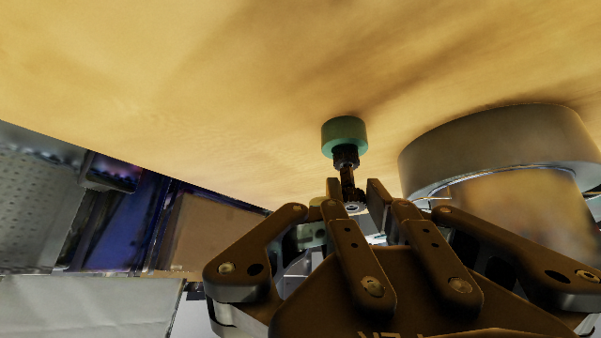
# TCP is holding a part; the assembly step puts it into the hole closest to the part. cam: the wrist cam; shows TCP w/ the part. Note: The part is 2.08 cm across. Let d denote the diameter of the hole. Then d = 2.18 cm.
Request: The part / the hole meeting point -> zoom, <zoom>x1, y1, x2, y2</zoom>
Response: <zoom>280, 110, 400, 230</zoom>
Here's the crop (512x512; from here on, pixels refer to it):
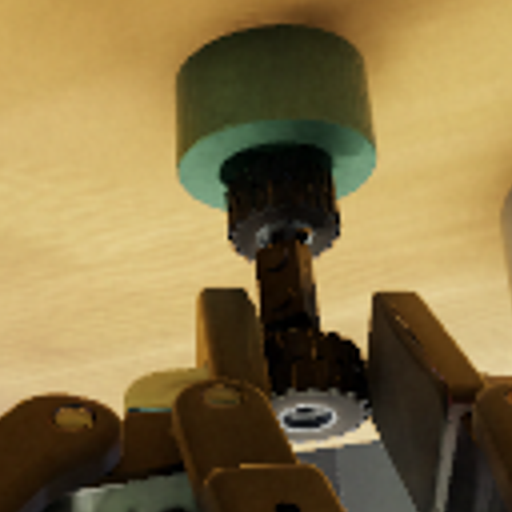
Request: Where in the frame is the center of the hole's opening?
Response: (275, 171)
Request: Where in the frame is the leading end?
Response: (279, 189)
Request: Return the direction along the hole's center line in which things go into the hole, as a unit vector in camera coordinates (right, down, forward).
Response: [0.01, -0.91, 0.42]
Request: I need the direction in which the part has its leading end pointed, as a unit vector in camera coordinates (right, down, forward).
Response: [0.02, -0.81, 0.59]
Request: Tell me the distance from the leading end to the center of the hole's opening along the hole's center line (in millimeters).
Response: 2.4
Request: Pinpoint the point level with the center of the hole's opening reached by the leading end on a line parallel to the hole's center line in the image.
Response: (278, 178)
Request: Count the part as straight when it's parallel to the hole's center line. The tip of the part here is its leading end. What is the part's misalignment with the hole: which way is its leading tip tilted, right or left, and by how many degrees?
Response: Left, 2 degrees
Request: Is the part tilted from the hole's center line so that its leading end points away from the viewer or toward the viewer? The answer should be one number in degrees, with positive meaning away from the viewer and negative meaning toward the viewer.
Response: 11
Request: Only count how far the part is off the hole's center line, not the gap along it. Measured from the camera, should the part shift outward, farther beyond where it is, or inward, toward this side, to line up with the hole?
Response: Inward
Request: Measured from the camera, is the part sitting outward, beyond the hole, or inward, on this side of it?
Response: Outward
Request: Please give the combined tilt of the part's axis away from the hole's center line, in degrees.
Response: 11
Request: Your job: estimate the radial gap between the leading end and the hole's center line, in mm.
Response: 2.9
